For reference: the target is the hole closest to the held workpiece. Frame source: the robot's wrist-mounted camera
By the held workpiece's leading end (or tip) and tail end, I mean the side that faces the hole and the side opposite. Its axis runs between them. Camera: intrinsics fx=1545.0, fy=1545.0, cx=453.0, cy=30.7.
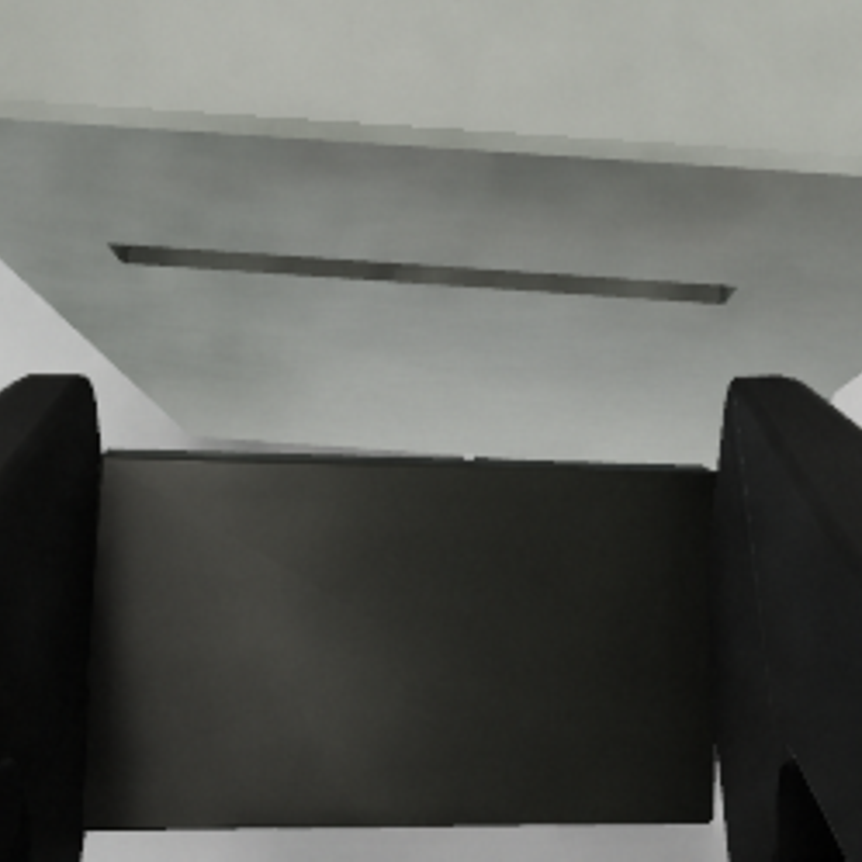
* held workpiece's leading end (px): (417, 459)
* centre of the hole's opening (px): (421, 274)
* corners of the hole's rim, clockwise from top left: (106, 243), (738, 286), (724, 304), (122, 263)
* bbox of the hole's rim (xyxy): [106, 243, 738, 304]
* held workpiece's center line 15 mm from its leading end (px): (399, 814)
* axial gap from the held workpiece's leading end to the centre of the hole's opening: 8.5 mm
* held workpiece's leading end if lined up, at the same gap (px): (407, 458)
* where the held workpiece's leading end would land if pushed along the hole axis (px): (430, 275)
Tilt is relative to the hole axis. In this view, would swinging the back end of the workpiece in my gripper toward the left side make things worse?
No
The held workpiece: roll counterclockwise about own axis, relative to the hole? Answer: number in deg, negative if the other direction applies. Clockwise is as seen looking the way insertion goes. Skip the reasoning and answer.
-11
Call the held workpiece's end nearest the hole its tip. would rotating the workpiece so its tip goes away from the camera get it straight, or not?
yes
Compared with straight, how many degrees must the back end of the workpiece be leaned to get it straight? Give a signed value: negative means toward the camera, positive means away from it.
-13°
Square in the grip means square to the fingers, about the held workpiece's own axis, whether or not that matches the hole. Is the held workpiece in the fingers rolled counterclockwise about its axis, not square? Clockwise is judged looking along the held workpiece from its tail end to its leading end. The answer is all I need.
no
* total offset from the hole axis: 0.5 mm
